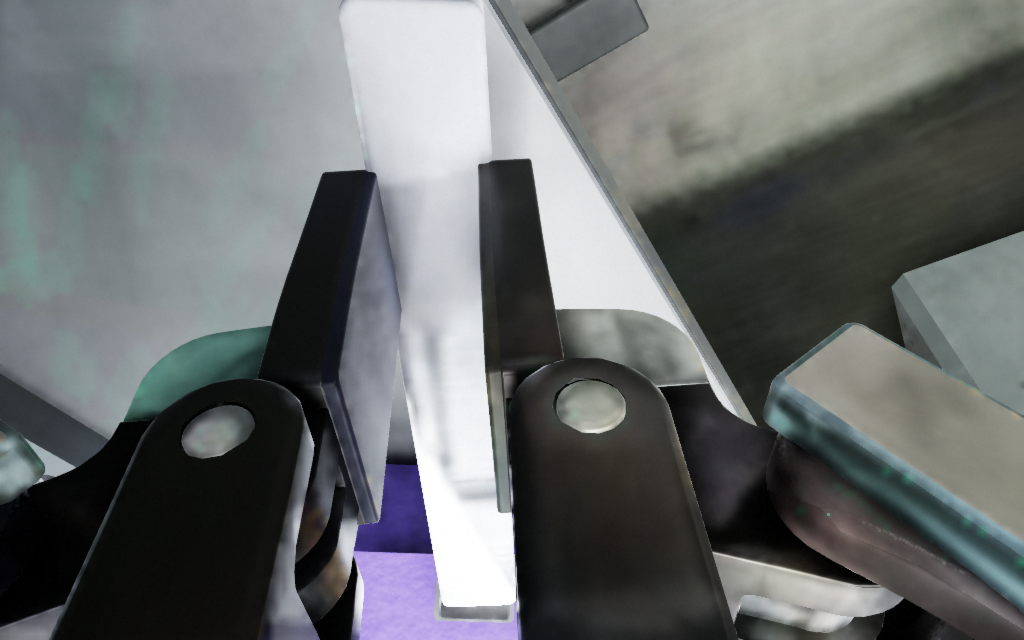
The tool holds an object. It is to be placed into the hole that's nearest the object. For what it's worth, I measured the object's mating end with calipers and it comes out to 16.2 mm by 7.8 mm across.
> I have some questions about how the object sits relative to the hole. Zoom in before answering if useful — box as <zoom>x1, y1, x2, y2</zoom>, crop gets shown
<zoom>320, 310, 650, 640</zoom>
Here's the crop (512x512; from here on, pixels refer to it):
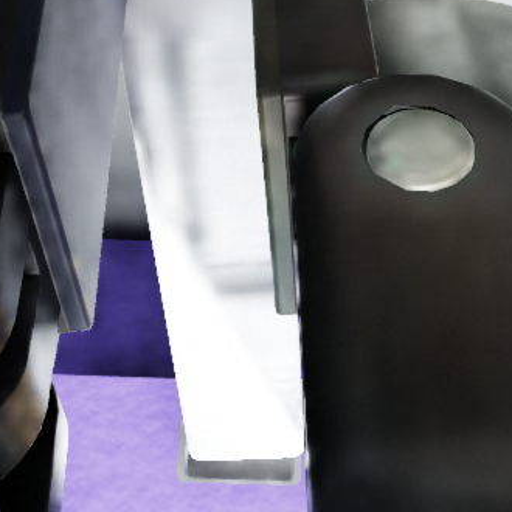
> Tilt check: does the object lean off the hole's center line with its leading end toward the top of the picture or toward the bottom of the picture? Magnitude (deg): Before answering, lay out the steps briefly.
Leading end at [249, 437]
50 mm back along its center line: [225, 206]
If it were straight, that would be at [256, 325]
The difference has a component of 126.3 px toward the top of the picture
At about 8.77 px/mm, that's 126.3 / 8.77 = 14.4 mm
Its back end leans asin(14.4 / 50) = 17° that way, so its leading end points toward the bottom of the picture
Answer: 17° down
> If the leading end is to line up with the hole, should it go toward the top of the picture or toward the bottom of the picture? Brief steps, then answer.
Leading end at [249, 437], hole at [240, 449]
Gap along the axis ≈ 16.9 mm
Pushed straight in, it lands at [247, 462]
Its miss has a component of 12.8 px toward the bottom of the picture
Scale that way ≈ 6.75 px/mm
Offset = 12.8 / 6.75 = 1.9 mm
Answer: up
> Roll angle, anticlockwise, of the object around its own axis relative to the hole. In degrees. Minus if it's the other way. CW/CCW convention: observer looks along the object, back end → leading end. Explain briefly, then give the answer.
Across its leading end, its midline runs from [194, 441] to [303, 433]
Matched to the hole, that would run from [195, 437] to [303, 437]
So it's rolled about 5° anticlockwise
Answer: 5
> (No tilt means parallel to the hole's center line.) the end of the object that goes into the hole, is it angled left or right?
right
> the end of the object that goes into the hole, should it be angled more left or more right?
left
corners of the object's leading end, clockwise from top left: [195, 416], [301, 408], [304, 459], [194, 467]
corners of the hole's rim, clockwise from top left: [187, 418], [295, 422], [294, 481], [183, 478]
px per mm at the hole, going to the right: 6.4
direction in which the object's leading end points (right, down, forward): [0.03, 0.78, 0.63]
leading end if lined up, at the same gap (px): [241, 423]
